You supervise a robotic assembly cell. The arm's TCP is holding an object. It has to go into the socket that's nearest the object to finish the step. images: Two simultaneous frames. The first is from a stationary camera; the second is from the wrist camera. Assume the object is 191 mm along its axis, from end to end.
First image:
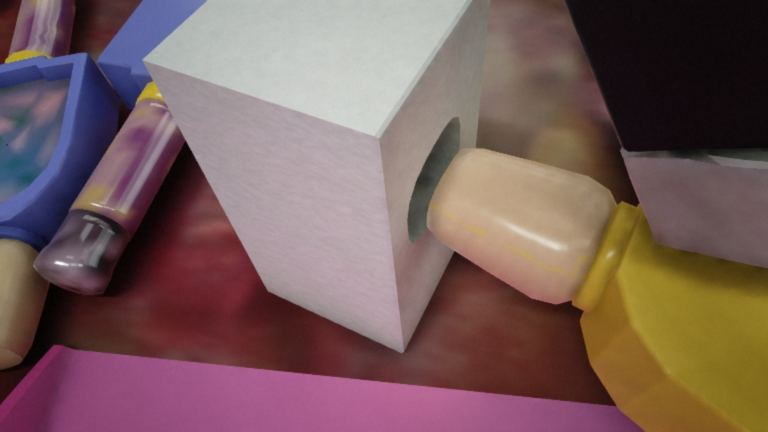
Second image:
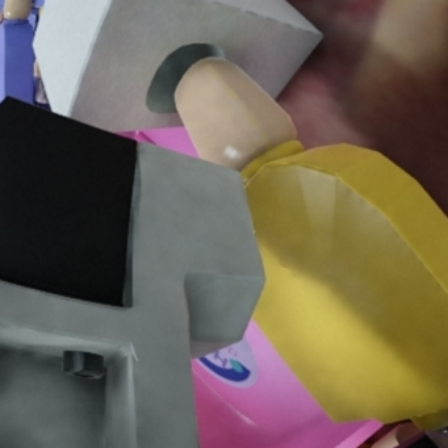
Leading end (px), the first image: (442, 187)
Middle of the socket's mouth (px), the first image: (435, 180)
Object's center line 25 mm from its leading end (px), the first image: (546, 232)
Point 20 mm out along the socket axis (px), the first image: (523, 210)
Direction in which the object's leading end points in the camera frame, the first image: [-0.86, -0.40, 0.30]
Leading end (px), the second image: (199, 77)
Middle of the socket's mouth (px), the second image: (185, 80)
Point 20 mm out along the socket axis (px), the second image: (218, 126)
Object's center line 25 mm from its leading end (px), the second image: (243, 138)
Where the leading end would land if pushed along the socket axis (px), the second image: (198, 76)
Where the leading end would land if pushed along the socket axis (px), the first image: (438, 186)

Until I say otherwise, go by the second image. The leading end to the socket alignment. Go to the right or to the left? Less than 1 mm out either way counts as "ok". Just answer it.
Left

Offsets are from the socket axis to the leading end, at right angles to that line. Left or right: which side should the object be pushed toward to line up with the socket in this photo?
left

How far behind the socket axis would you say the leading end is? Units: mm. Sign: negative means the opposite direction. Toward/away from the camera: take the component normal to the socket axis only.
2.2

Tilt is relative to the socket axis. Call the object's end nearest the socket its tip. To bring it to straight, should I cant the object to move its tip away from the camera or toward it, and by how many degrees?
Tip away from the camera, 4°

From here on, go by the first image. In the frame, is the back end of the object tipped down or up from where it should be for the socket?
down

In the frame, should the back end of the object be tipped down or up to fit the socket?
up
